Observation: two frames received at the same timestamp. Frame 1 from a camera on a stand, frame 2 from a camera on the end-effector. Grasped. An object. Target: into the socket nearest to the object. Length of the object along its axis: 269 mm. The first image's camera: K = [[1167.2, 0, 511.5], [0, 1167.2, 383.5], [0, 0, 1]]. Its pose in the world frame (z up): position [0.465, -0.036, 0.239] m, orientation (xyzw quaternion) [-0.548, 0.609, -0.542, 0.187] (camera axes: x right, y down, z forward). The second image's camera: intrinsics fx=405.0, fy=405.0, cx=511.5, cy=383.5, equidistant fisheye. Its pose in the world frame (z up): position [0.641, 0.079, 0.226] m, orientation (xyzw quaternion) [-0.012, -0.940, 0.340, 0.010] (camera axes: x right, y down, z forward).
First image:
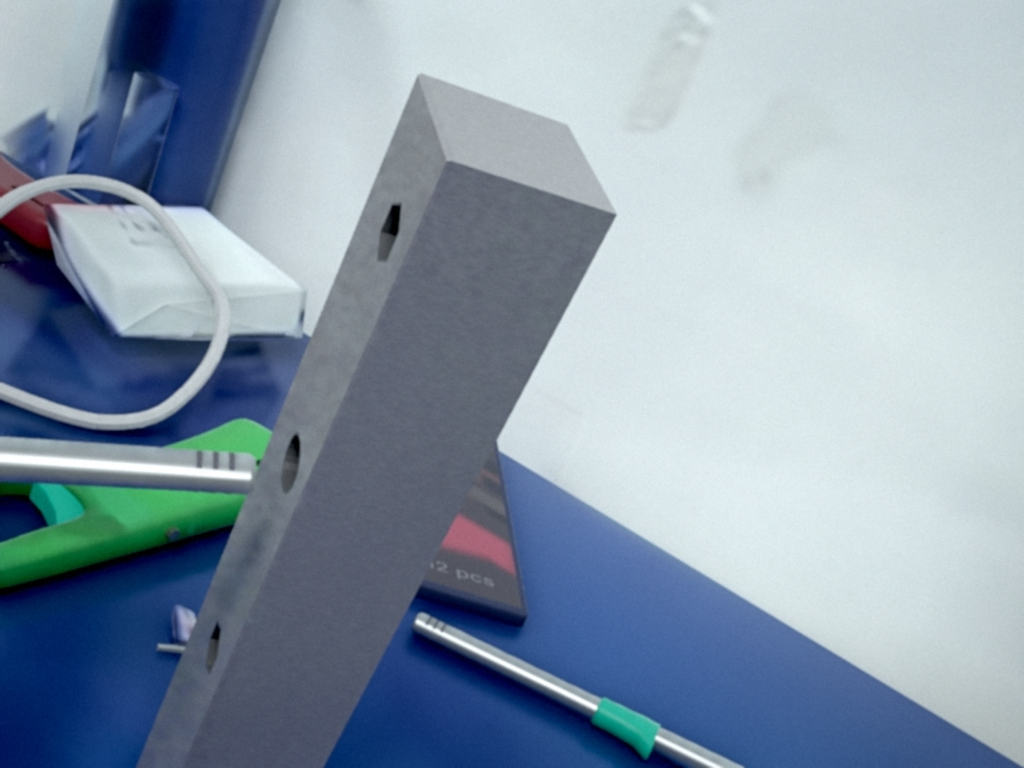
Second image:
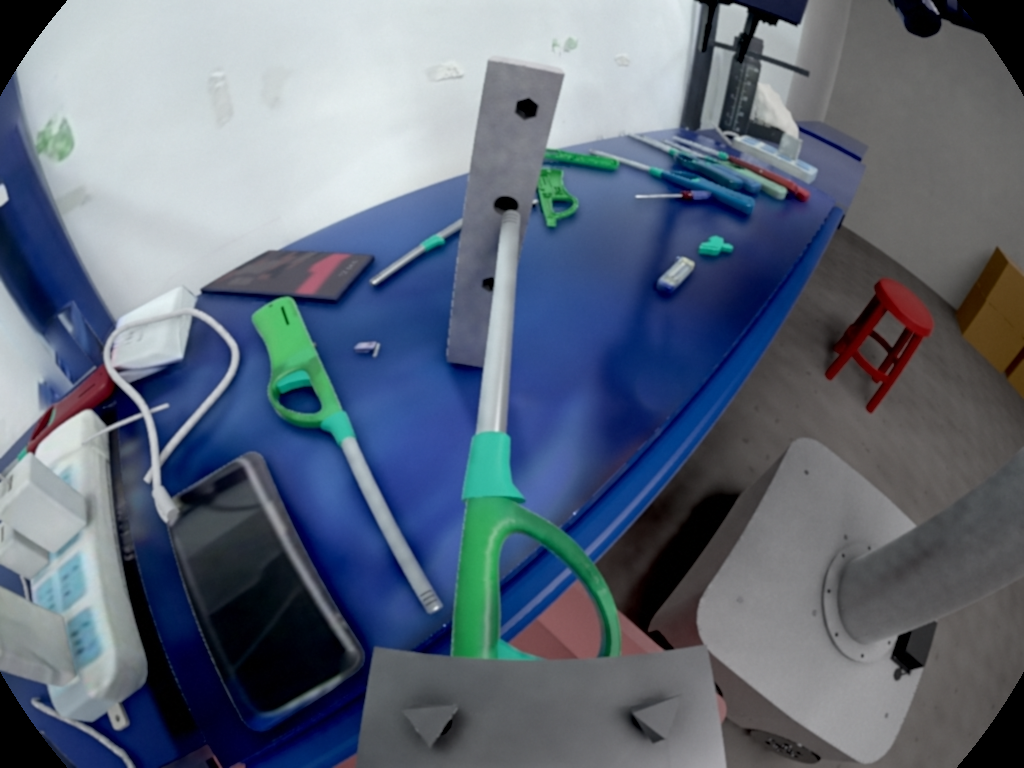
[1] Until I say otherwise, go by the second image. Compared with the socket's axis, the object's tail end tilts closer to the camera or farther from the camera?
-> Farther

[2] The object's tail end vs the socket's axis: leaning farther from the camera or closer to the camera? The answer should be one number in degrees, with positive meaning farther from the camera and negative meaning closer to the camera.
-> +9

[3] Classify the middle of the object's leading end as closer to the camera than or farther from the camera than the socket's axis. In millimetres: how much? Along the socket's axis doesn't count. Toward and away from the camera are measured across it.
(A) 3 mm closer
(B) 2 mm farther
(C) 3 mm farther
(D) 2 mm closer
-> B

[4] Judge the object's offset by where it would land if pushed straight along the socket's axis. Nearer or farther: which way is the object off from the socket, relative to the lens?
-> Farther

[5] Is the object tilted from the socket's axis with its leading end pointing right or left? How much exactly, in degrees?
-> 2 degrees left

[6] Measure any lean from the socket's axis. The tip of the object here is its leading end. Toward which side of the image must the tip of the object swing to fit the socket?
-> Right
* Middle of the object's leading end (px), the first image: (254, 475)
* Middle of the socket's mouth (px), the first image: (291, 463)
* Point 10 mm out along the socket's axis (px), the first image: (234, 452)
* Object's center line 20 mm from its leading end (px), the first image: (130, 470)
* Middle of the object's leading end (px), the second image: (511, 214)
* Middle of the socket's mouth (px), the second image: (506, 205)
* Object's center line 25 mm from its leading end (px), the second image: (510, 249)
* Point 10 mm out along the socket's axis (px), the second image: (504, 214)
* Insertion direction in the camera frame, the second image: [0.05, -0.77, 0.64]
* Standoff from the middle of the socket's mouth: 6 mm
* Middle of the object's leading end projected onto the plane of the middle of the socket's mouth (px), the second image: (512, 209)
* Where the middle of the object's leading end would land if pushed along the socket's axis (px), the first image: (289, 482)
